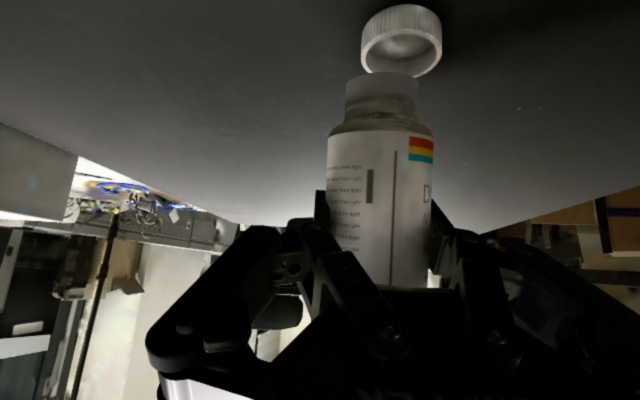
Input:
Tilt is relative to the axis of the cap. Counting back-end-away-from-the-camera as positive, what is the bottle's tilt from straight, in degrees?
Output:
13.2 degrees
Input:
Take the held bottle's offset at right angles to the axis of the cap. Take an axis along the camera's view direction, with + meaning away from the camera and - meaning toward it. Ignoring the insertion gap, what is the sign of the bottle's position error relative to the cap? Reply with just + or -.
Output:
-
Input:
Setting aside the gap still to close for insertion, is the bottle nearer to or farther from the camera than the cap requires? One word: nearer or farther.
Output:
nearer
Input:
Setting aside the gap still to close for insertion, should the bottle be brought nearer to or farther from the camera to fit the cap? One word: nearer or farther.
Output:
farther
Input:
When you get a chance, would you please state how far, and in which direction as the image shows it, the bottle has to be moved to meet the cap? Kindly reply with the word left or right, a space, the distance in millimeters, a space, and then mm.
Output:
right 8.6 mm
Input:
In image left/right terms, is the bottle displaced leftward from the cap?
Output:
Yes
